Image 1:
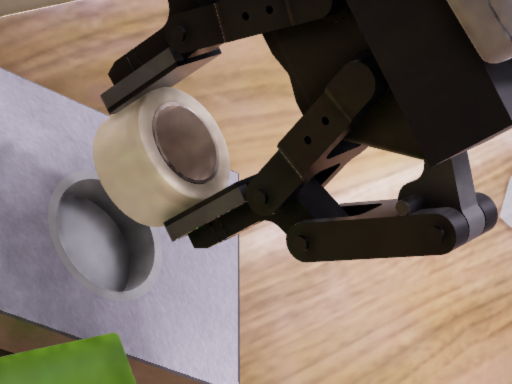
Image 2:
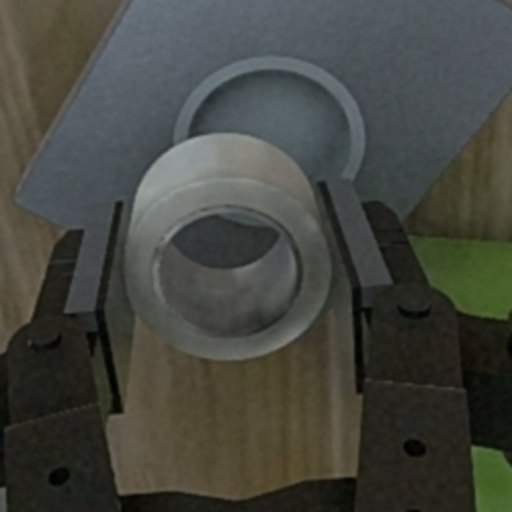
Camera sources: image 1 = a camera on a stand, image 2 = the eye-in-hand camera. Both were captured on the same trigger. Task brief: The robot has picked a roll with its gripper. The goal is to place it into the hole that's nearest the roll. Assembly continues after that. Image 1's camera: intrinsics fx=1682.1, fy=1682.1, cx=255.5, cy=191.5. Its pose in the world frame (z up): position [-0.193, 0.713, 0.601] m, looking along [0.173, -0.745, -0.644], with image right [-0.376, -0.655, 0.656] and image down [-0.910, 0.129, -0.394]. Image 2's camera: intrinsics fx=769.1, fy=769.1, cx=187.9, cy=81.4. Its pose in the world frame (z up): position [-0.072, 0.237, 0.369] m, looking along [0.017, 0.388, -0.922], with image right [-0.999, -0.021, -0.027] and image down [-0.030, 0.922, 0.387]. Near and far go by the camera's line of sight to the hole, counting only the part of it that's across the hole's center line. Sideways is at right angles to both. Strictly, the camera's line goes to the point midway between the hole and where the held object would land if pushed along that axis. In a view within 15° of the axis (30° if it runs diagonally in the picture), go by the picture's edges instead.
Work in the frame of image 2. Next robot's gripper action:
Tilt the roll's back end 4.4 degrees away from the camera, pivoting on its leading end. Shift the roll 12 mm right and 2 mm toward the camera. Then slide it straight in.
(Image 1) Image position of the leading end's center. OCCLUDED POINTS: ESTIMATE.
(138, 171)
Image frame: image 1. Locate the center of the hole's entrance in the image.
(106, 234)
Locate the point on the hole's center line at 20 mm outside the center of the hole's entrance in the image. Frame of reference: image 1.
(143, 211)
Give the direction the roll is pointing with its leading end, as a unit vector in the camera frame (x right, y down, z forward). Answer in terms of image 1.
[-0.71, 0.40, 0.58]
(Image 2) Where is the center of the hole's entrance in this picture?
(268, 145)
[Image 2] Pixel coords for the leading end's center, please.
(224, 216)
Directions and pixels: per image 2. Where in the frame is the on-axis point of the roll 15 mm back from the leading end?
(226, 252)
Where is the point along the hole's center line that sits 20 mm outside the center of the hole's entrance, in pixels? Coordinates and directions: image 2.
(274, 186)
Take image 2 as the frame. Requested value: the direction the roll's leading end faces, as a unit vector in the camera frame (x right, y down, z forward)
[0.02, -0.31, 0.95]
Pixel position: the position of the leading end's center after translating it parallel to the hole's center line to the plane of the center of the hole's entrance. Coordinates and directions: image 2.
(222, 155)
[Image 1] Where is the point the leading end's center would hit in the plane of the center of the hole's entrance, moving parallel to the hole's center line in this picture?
(87, 205)
